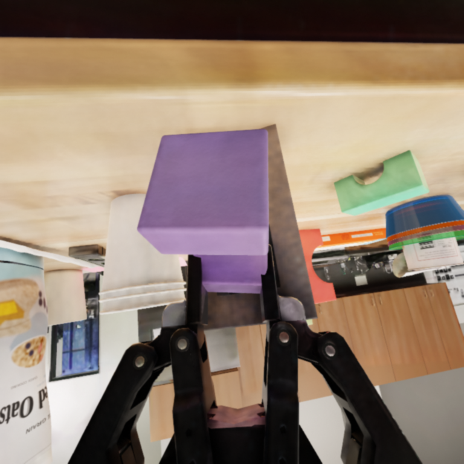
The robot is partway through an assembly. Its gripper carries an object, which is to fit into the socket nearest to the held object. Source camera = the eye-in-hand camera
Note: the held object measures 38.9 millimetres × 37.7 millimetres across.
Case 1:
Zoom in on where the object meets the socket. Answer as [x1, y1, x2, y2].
[60, 130, 300, 370]
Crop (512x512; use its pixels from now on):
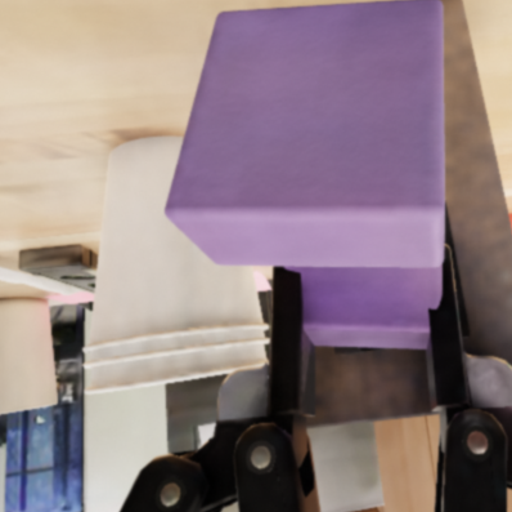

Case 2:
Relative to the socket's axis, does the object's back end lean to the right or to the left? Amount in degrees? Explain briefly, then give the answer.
Leading end at (373, 277)
50 mm back along its center line: (341, 184)
If it were straight, that would be at (299, 254)
The difference has a component of 36.3 px to the right
At about 5.05 px/mm, that's 36.3 / 5.05 = 7.2 mm
Its back end leans asin(7.2 / 50) = 8° that way, so its leading end points to the left
=> Right, 8°

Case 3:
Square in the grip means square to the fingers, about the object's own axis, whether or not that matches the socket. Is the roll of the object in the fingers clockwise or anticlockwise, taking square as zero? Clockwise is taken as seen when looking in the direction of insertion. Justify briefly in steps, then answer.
Across its leading end, its midline runs from (306, 276) to (442, 278)
Square in the fingers, that would run from (306, 283) to (441, 271)
So it's rolled about 6° clockwise
=> Clockwise

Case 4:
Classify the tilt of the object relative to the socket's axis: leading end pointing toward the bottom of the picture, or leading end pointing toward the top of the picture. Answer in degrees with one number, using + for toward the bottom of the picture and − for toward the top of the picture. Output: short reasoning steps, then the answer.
Leading end at (373, 277)
50 mm back along its center line: (341, 184)
If it were straight, that would be at (299, 254)
The difference has a component of 70.5 px toward the top of the picture
At about 5.29 px/mm, that's 70.5 / 5.29 = 13.3 mm
Its back end leans asin(13.3 / 50) = 15° that way, so its leading end points toward the bottom of the picture
=> 15

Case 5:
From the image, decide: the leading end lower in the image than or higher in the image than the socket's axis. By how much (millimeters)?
Lower, 1.1 mm

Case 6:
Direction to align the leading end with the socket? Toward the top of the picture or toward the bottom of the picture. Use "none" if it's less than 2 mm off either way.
none

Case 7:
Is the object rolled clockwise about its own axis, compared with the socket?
Yes

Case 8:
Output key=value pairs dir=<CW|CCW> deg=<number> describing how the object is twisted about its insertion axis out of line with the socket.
dir=CW deg=9
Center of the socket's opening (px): (389, 275)
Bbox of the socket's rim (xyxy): [318, 194, 471, 356]
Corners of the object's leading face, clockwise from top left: (313, 214), (441, 214), (442, 351), (298, 346)
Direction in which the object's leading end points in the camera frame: [0.13, 0.45, 0.88]
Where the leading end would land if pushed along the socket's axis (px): (380, 279)
